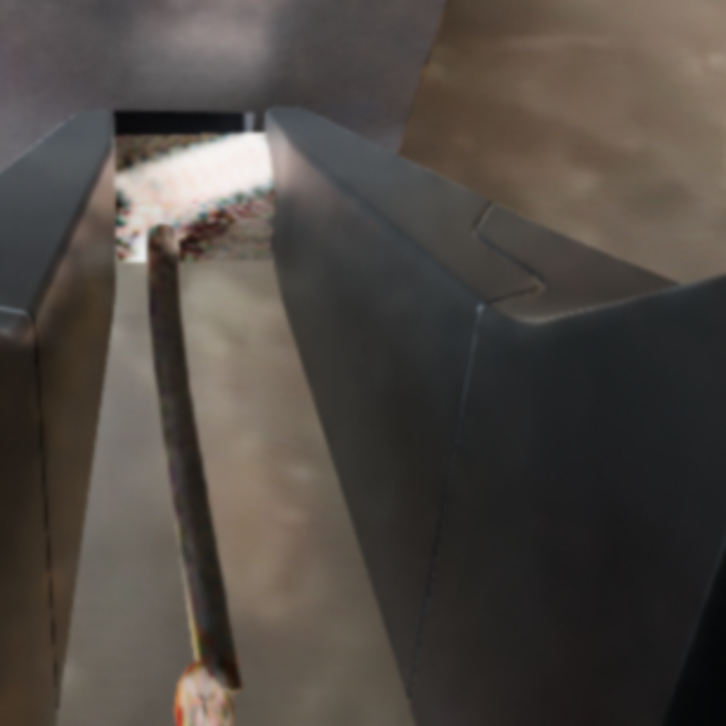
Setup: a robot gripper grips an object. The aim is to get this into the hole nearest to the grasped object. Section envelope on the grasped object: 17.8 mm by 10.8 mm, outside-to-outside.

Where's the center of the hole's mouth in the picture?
(179, 140)

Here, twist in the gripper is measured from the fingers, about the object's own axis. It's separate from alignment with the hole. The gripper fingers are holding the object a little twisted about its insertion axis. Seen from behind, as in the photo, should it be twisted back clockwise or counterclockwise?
Clockwise

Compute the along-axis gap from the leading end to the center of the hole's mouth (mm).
9 mm

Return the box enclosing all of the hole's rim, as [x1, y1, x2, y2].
[106, 110, 254, 168]

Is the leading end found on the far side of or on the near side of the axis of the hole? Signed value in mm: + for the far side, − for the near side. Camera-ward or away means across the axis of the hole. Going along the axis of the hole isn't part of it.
-6

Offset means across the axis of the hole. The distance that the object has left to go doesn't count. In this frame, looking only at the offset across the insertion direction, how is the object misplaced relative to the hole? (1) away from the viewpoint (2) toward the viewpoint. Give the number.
2

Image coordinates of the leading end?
(191, 164)

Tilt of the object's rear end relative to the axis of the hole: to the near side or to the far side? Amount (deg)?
near side, 4°

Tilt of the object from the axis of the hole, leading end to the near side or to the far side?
far side

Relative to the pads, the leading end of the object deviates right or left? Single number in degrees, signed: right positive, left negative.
3

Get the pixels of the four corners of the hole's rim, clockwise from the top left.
(106, 110), (254, 112), (247, 168), (109, 165)

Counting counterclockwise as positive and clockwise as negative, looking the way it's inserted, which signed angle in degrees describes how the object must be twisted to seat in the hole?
-3°

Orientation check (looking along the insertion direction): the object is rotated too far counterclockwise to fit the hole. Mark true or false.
True

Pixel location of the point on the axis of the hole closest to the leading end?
(179, 195)

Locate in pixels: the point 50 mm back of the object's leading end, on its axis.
(203, 637)

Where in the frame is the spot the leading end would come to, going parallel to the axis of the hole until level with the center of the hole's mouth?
(191, 108)
